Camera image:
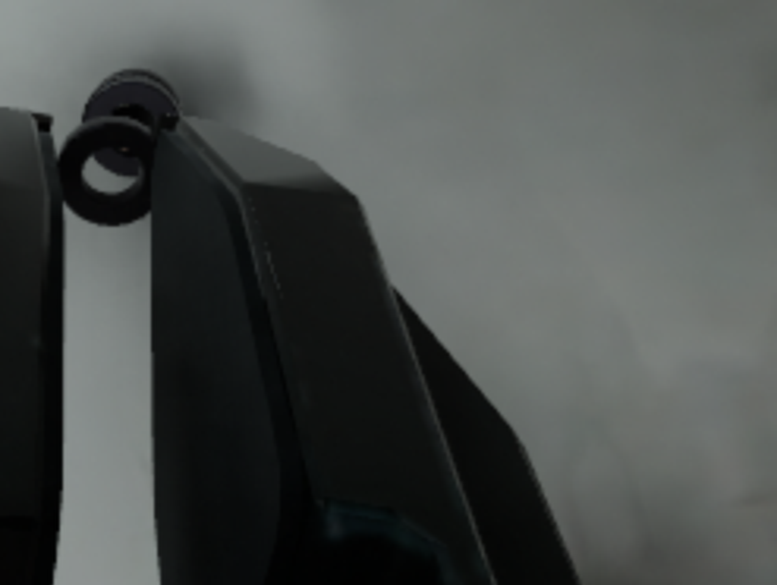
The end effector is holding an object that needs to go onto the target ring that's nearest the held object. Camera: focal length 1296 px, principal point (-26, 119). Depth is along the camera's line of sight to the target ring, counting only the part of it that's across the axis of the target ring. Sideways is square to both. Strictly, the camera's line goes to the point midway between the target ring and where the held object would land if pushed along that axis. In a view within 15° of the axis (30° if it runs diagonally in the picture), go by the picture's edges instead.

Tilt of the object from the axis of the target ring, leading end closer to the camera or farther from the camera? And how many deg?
Can't tell exactly from this view: somewhere between 20.0° closer and 10.0° farther. A closer look or another angle would help.
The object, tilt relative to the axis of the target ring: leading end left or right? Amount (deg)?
Unclear from this view: somewhere between 16.0° left and 13.0° right. I'd look again from closer, or from another side.
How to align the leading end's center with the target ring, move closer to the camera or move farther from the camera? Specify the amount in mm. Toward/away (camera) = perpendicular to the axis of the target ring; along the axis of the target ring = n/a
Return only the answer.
0 mm
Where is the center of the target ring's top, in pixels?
(131, 130)
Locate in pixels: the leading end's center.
(111, 166)
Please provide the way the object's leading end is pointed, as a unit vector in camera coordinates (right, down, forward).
[0.05, -0.35, 0.94]
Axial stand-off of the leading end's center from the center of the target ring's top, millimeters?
14 mm
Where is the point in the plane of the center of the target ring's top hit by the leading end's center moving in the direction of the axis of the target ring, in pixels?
(129, 128)
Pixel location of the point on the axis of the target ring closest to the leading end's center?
(114, 169)
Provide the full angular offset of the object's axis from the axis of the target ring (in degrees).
12.1°
